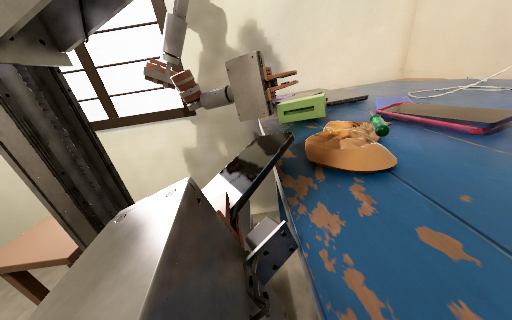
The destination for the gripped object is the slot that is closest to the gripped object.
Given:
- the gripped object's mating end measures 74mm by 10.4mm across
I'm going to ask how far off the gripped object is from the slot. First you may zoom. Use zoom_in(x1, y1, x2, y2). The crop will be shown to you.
zoom_in(210, 100, 360, 250)
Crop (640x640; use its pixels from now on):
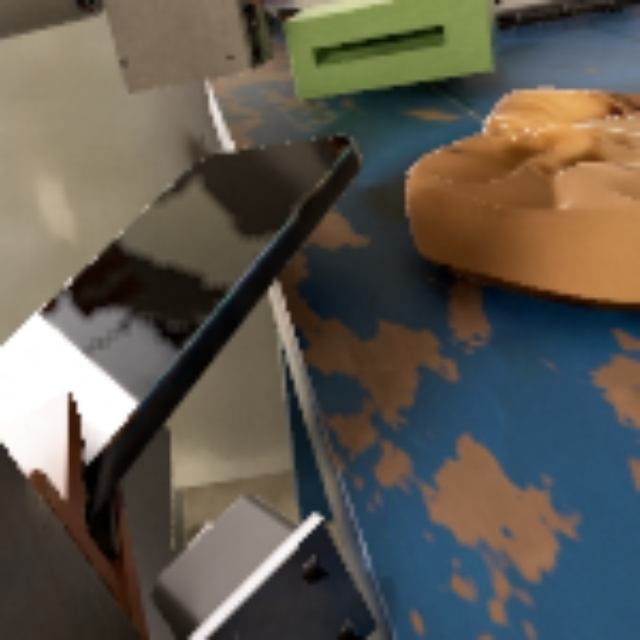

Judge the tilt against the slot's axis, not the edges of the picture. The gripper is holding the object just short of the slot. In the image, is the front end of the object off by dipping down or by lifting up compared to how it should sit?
up

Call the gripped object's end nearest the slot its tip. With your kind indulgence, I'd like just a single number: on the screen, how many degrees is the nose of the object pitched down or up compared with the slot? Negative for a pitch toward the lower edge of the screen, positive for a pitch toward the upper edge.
+13°

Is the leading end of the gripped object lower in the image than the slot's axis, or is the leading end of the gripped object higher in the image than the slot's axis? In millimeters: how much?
Unclear from this view: probably between 4.0 mm higher and 6.0 mm lower. A closer look or another angle would help.

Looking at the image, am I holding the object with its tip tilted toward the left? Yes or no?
No

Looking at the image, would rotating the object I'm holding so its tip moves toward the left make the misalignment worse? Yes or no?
No

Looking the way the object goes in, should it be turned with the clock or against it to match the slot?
With it

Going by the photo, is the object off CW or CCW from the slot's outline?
It's off 6° CCW.
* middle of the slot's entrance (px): x=376, y=47
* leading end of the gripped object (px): x=281, y=155
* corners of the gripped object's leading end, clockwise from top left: x=213, y=152, x=350, y=133, x=359, y=158, x=223, y=173
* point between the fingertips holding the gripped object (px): x=47, y=454
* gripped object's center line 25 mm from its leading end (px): x=249, y=190
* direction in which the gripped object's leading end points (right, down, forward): [0.54, -0.59, 0.61]
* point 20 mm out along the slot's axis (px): x=369, y=55
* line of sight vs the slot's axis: 17 degrees

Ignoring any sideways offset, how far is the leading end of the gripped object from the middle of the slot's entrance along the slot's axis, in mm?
Can't tell exactly at this size: probably 147 to 194 mm. A closer look would settle it.
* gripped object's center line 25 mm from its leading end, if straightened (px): x=260, y=179
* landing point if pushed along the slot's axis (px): x=376, y=47
